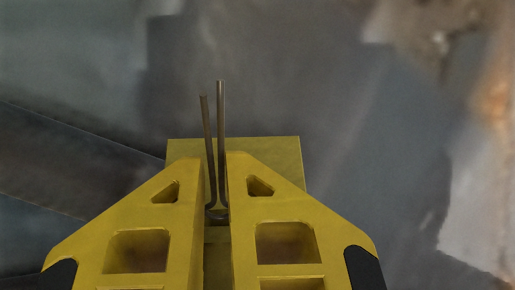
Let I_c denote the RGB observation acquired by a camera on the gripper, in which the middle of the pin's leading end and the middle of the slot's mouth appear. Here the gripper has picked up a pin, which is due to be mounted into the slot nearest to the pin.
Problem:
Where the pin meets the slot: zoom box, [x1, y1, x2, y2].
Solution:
[150, 120, 300, 270]
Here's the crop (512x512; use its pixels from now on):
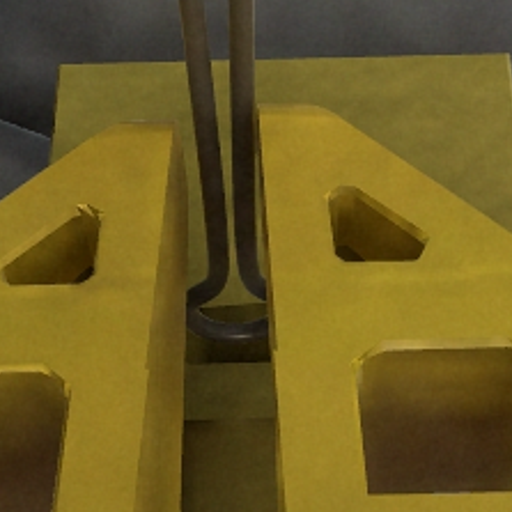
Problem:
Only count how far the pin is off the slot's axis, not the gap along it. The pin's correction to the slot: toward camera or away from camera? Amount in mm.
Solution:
Away from camera, 2.8 mm.
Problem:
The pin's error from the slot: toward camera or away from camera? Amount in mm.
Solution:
Toward camera, 2.8 mm.
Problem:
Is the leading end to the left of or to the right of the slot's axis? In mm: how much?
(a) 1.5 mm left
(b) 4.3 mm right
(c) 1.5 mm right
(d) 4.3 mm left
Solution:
a
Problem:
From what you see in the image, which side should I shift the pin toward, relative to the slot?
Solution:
The right
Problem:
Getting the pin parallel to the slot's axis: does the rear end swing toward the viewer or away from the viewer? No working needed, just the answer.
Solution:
away
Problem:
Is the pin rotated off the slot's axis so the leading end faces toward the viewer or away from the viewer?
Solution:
away
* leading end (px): x=238, y=338
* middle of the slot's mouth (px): x=258, y=331
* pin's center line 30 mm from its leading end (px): x=220, y=89
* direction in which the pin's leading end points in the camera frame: [-0.02, 0.60, 0.80]
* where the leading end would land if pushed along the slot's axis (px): x=239, y=363
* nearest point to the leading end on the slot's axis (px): x=257, y=307
